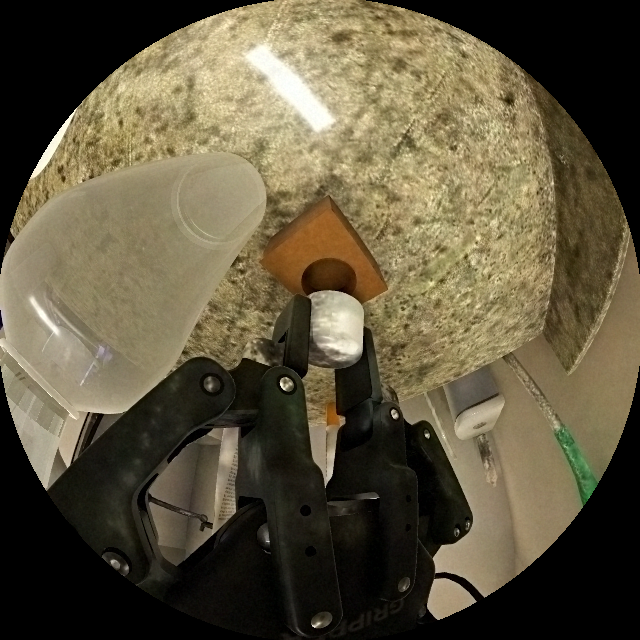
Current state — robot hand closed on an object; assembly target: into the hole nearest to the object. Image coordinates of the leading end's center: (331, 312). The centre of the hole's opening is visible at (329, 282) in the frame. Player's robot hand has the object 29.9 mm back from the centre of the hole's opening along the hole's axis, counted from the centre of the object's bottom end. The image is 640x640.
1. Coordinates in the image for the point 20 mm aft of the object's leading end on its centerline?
(326, 351)
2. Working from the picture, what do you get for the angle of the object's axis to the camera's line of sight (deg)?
53.1°
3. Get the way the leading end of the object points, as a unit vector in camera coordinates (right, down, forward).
[0.13, -0.81, 0.57]
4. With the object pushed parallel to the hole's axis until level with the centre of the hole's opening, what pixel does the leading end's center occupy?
(329, 276)
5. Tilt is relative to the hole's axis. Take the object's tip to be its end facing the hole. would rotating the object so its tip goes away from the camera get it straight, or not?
yes
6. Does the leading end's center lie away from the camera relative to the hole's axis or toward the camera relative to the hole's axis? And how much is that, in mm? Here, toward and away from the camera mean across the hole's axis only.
toward, 3.8 mm
